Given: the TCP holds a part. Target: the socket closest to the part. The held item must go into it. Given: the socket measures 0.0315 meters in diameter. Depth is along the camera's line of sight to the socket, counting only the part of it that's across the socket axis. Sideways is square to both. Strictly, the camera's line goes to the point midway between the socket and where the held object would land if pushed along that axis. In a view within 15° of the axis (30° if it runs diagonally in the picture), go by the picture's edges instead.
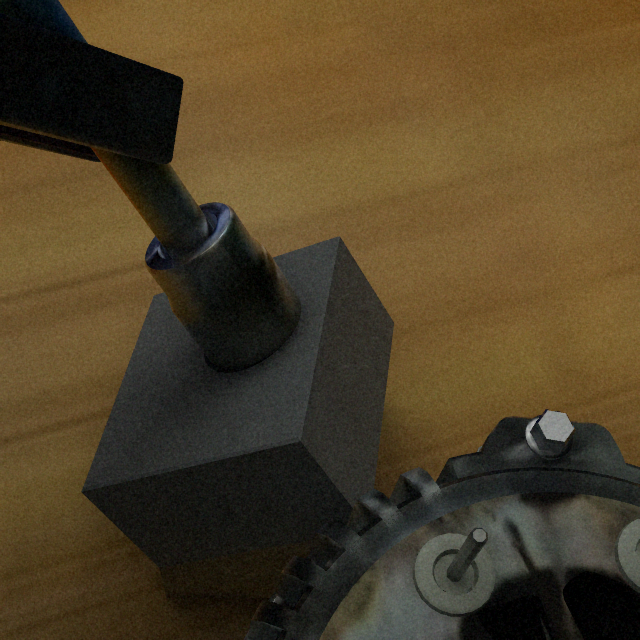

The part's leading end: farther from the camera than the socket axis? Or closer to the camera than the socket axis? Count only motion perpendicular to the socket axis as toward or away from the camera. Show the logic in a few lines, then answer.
Leading end at [254, 329], socket at [251, 330]
Gap along the axis ≈ 0.6 mm
Pushed straight in, it lands at [255, 330]
Its miss has a component of 3.1 px closer to the camera
Scale that way ≈ 1.95 px/mm
Offset = 3.1 / 1.95 = 1.6 mm
Answer: closer
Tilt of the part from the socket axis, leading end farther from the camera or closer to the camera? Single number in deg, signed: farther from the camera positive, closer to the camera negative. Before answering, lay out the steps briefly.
If it were straight, the part would be seen about 57° from end-on
It's seen about 57° from end-on
Its tail end leans 57 - 57 = 0°
Answer: 0
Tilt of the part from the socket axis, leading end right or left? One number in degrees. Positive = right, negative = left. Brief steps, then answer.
Leading end at [254, 329]
50 mm back along its center line: [158, 194]
If it were straight, that would be at [156, 197]
The difference has a component of 3.0 px right
At about 3.94 px/mm, that's 3.0 / 3.94 = 0.8 mm
Its tail end leans asin(0.8 / 50) = 1° that way, so its leading end points left
Answer: -1
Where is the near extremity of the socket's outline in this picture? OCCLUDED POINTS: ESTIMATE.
[270, 355]
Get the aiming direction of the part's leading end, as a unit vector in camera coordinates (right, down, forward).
[0.46, 0.69, 0.56]
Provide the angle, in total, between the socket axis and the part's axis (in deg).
1°
